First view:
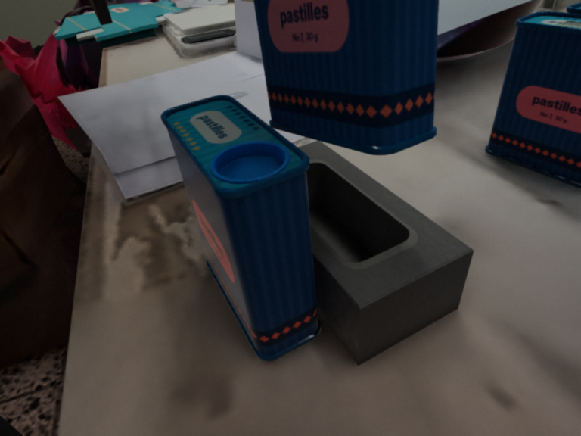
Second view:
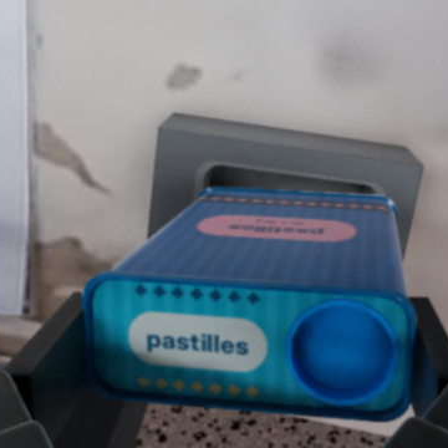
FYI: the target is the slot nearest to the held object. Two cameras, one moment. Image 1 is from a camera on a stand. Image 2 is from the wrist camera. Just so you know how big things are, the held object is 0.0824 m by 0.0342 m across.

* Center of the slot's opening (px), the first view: (332, 203)
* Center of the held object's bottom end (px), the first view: (342, 129)
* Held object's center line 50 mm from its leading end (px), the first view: (334, 5)
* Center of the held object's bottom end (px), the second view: (295, 230)
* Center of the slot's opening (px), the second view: (289, 210)
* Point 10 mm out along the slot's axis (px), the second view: (289, 218)
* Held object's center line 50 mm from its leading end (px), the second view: (274, 278)
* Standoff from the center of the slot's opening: 39.8 mm
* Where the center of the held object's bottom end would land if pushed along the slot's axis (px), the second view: (292, 198)
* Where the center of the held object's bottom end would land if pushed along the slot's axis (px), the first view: (343, 200)

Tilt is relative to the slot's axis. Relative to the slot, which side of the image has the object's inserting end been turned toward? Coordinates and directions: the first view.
Right

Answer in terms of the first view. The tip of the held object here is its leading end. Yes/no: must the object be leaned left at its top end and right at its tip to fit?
no

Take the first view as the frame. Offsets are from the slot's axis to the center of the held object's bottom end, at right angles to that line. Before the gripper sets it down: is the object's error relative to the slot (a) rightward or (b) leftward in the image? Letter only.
a

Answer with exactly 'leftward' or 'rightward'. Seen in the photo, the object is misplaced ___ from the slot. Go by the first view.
rightward

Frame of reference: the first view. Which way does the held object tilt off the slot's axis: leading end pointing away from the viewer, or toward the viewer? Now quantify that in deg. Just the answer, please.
Toward, 10°

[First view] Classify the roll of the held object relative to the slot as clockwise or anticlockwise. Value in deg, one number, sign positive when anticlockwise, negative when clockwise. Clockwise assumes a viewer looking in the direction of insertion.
8

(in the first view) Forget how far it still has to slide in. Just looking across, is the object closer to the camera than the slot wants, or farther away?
farther away

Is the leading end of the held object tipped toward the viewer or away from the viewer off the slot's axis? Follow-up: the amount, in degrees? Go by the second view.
Away, 5°

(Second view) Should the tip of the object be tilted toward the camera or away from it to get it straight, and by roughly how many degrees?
Toward the camera, 5°
